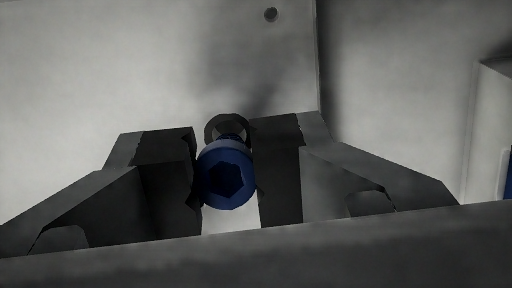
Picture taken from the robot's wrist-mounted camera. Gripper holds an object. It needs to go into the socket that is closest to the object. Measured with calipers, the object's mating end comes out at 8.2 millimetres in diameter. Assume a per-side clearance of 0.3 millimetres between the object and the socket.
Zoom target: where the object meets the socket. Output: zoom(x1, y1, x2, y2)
zoom(160, 100, 300, 240)
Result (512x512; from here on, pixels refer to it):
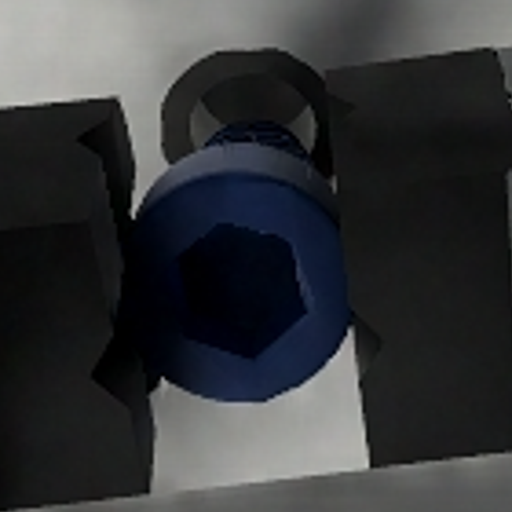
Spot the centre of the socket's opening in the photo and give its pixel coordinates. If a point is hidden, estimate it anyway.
(252, 132)
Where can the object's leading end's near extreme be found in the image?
(257, 117)
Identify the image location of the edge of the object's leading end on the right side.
(313, 178)
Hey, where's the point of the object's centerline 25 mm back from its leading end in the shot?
(238, 272)
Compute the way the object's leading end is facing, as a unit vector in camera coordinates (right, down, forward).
[-0.03, -0.20, 0.98]
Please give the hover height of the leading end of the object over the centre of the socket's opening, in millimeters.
1.8 mm
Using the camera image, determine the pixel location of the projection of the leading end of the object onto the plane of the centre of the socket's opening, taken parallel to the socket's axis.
(254, 164)
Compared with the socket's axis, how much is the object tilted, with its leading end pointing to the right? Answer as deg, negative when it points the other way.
1
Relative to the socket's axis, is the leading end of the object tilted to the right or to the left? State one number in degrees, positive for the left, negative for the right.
-1
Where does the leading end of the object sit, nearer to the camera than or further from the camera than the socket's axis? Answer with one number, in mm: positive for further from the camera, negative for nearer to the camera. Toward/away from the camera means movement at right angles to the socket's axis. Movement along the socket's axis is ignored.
2.5
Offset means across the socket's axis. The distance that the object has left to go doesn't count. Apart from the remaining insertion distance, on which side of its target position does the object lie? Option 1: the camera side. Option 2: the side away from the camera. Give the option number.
2
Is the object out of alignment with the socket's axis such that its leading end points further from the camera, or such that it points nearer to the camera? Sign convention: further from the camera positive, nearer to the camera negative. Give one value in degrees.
13
